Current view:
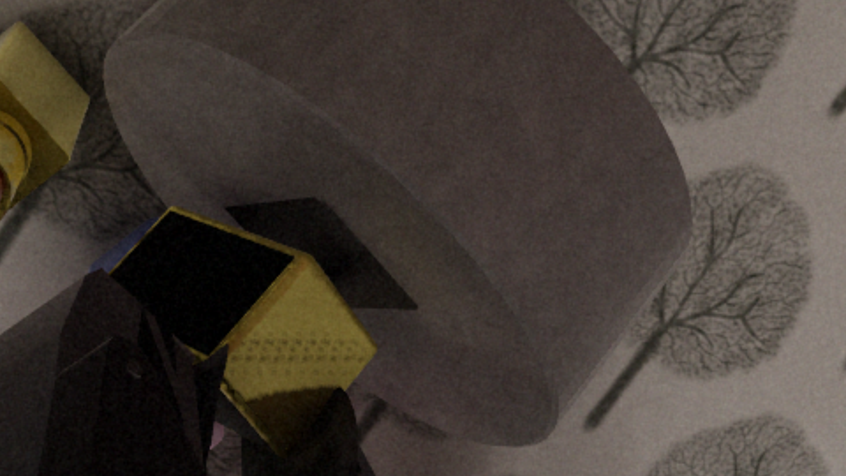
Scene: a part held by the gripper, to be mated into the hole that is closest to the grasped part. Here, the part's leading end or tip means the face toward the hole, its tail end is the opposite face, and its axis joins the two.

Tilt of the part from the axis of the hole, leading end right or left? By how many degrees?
1° left
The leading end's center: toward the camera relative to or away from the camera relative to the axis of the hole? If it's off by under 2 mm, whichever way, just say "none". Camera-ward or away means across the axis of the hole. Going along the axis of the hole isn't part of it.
Toward
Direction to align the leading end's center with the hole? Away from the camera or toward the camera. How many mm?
2.6 mm away
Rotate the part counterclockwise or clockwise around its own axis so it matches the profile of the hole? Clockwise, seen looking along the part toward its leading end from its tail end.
Counterclockwise
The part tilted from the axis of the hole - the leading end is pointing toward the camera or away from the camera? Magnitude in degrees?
1° toward
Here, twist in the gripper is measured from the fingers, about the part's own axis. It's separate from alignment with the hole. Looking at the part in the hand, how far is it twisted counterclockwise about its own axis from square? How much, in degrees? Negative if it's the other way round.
-10
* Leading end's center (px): (276, 272)
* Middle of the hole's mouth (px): (317, 255)
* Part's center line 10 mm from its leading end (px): (232, 322)
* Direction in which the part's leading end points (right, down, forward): [0.61, -0.71, 0.35]
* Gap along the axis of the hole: 7.0 mm
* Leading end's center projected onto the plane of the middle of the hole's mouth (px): (306, 239)
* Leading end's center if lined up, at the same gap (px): (287, 289)
